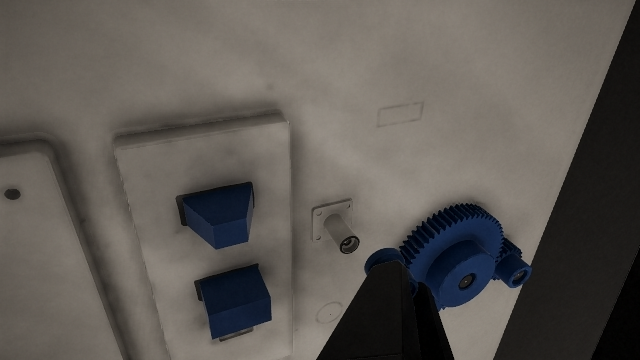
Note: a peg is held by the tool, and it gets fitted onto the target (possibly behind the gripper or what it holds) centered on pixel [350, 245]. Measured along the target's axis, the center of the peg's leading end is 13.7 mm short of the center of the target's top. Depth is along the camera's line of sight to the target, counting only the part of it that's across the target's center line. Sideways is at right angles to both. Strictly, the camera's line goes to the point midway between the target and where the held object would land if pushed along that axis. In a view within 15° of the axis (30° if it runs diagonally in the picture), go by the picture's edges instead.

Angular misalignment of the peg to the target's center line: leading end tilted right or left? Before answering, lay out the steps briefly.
Leading end at (382, 262)
10 mm back along its center line: (394, 282)
If it were straight, that would be at (398, 281)
The difference has a component of 3.7 px left
At about 2.98 px/mm, that's 3.7 / 2.98 = 1.2 mm
Its rear end leans asin(1.2 / 10) = 7° that way, so its leading end points right
So: Right

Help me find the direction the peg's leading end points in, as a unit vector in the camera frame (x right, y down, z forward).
[-0.27, -0.52, 0.81]

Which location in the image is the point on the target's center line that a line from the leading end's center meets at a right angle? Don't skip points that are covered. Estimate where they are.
(368, 269)

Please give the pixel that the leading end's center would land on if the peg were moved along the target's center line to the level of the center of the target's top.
(363, 238)
